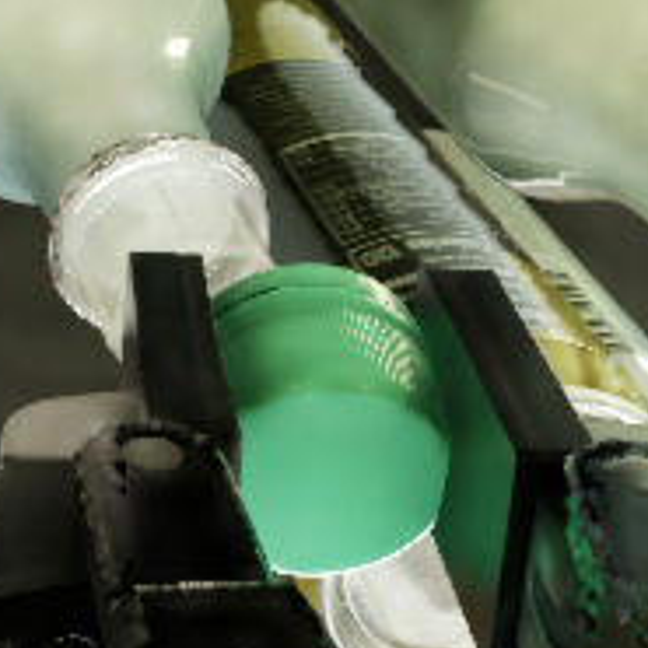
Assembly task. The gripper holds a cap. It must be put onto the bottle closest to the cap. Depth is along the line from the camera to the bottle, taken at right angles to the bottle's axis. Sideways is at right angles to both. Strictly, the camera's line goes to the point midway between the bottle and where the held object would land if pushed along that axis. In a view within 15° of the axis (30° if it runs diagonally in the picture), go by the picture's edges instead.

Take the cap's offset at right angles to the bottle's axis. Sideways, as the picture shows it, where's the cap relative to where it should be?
Too far right

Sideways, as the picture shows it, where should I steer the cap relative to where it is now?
Further left

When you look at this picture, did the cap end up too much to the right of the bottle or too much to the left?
right

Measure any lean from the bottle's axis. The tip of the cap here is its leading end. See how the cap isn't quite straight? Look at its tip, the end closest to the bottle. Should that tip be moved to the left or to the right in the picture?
Left
